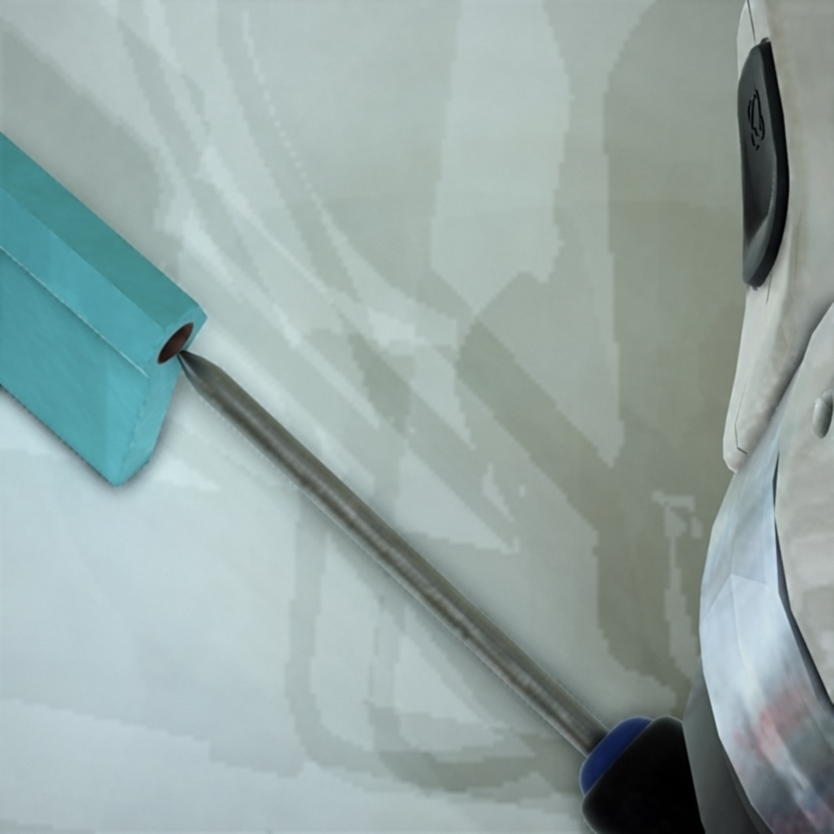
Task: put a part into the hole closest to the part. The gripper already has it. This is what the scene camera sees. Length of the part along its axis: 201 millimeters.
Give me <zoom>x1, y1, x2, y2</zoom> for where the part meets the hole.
<zoom>130, 260, 290, 420</zoom>
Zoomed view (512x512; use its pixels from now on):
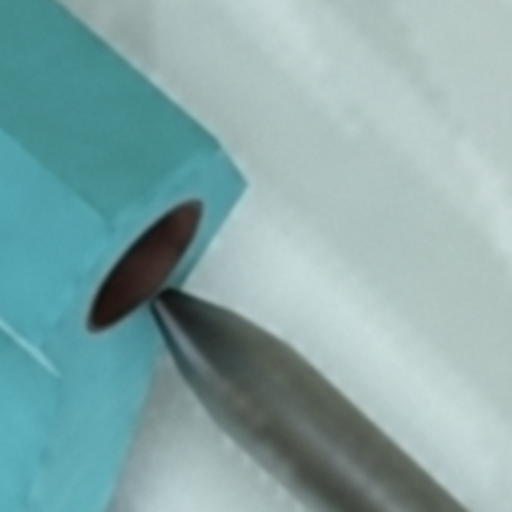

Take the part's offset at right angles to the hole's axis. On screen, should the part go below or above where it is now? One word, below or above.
above

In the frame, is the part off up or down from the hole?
down

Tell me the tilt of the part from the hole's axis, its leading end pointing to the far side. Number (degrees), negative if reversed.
-4

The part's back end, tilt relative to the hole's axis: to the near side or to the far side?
far side

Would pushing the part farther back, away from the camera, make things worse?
Yes

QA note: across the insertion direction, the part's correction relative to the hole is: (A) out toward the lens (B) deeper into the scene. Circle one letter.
A

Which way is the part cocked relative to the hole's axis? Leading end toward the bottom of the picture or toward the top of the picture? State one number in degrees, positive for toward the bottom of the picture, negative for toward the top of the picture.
-1

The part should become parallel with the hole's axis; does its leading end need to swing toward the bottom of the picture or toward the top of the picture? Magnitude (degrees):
1 deg down

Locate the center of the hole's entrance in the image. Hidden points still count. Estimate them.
(144, 266)

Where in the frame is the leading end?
(158, 296)

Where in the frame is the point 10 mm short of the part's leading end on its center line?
(288, 415)

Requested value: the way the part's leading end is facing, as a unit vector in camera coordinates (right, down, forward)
[-0.73, -0.66, 0.15]

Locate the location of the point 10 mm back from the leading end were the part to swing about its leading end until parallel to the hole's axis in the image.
(288, 410)

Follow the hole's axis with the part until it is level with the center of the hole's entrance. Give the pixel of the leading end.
(153, 292)
